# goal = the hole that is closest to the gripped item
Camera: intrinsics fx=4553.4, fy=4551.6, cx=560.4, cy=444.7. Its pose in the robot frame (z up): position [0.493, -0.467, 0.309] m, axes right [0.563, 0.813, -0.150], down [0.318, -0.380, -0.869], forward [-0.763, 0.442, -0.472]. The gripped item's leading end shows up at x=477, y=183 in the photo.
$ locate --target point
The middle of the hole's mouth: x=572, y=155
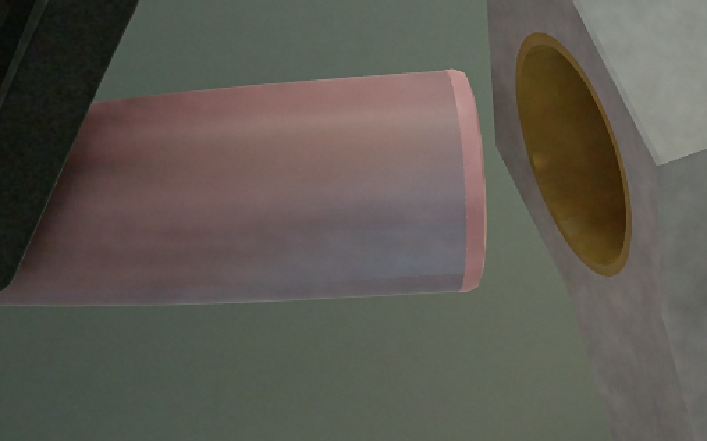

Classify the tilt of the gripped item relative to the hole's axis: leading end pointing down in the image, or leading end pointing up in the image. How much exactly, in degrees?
Down, 18 deg
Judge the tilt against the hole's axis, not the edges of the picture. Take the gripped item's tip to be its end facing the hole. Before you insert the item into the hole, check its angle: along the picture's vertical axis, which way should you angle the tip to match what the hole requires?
Up
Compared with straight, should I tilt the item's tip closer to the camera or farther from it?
Farther from the camera.
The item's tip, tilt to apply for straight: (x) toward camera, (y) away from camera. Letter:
y
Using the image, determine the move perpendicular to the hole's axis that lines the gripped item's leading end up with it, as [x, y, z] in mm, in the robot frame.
[0.3, 0.0, -0.6]
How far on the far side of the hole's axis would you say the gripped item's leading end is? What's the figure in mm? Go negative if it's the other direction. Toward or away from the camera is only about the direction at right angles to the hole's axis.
0.0
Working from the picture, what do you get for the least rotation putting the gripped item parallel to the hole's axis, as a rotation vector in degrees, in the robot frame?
[12, -2, 17]
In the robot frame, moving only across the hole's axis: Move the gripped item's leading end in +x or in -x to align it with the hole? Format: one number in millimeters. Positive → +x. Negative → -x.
0.3
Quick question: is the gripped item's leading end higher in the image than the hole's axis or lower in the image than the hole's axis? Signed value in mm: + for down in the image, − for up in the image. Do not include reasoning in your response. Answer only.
-0.6
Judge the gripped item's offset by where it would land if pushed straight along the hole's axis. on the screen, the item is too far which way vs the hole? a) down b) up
b
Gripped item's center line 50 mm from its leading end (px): x=78, y=190
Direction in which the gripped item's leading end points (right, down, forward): [0.98, -0.03, 0.17]
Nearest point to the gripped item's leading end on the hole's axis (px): x=479, y=188
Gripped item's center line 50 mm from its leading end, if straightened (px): x=113, y=312
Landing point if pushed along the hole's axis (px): x=570, y=150
